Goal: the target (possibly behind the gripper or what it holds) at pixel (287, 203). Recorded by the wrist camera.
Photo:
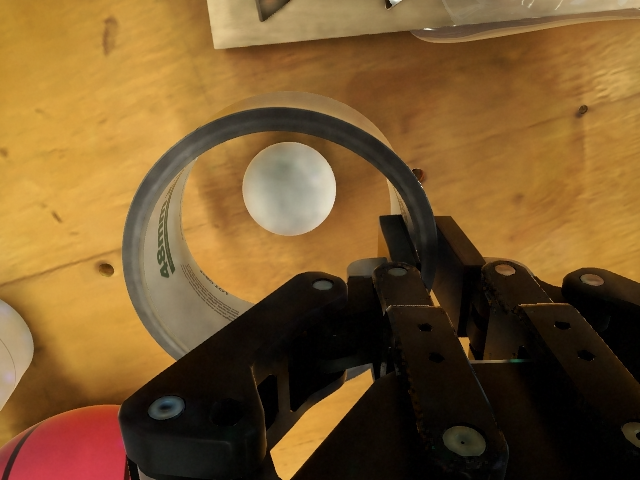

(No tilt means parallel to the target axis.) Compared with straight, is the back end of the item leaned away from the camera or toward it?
Toward the camera
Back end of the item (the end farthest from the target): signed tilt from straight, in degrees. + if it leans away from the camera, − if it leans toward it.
-2°
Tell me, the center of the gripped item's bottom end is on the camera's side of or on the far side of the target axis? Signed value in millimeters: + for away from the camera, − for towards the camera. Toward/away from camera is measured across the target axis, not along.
+0.3
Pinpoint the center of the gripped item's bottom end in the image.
(284, 213)
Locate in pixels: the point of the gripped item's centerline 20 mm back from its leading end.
(281, 231)
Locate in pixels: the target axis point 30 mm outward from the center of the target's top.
(282, 231)
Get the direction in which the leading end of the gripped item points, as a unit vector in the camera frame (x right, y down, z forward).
[-0.01, -0.35, 0.94]
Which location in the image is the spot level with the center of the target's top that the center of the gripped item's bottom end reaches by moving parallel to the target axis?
(286, 204)
